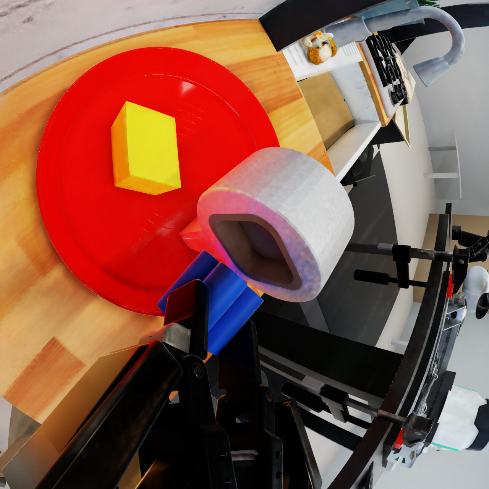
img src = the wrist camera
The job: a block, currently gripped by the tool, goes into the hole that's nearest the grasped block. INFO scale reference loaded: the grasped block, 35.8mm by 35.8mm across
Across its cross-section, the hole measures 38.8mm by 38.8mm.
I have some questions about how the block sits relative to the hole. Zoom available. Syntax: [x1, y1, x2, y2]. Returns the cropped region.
[190, 170, 350, 330]
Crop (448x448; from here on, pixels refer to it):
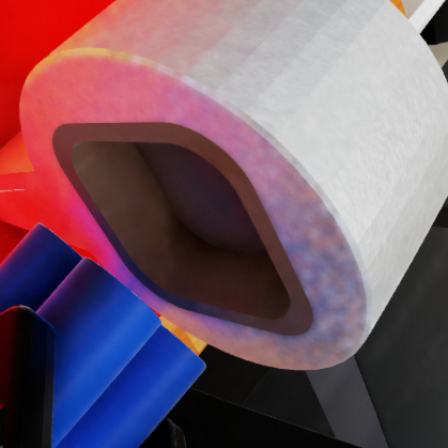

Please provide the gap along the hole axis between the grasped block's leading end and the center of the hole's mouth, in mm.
7.4

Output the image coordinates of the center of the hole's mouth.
[176, 232]

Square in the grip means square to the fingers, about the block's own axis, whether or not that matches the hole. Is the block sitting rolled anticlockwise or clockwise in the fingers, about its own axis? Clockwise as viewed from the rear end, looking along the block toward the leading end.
Clockwise

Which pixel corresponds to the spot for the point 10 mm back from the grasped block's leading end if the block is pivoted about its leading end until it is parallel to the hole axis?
[88, 332]

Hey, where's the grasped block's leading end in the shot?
[121, 294]

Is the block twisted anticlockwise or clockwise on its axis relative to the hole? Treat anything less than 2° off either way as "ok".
Clockwise

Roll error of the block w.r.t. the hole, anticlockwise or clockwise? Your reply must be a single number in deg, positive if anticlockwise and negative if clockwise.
-7

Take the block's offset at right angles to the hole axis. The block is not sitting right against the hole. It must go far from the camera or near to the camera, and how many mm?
Near to the camera, by 21.0 mm.

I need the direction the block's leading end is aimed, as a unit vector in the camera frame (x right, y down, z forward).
[0.64, -0.74, 0.20]

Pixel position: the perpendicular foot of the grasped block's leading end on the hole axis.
[150, 261]

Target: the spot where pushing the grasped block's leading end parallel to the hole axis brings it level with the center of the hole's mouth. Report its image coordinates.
[144, 268]

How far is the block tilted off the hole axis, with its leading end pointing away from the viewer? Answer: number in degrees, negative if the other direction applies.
-16

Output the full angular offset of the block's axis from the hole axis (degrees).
16
